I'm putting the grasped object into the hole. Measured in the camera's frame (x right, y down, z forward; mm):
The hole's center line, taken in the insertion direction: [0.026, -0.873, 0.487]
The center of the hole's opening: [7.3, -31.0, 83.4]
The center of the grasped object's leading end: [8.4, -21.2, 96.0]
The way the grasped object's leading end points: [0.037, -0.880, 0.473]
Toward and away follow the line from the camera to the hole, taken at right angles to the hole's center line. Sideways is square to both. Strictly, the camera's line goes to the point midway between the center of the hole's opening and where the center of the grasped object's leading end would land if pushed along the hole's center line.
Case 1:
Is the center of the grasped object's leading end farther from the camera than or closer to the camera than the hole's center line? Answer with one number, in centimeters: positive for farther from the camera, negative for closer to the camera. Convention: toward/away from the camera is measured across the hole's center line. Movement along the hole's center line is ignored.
1.59

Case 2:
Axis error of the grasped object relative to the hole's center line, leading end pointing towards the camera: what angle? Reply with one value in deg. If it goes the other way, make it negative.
1

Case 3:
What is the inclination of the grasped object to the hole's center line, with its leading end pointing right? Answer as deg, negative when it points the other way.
1
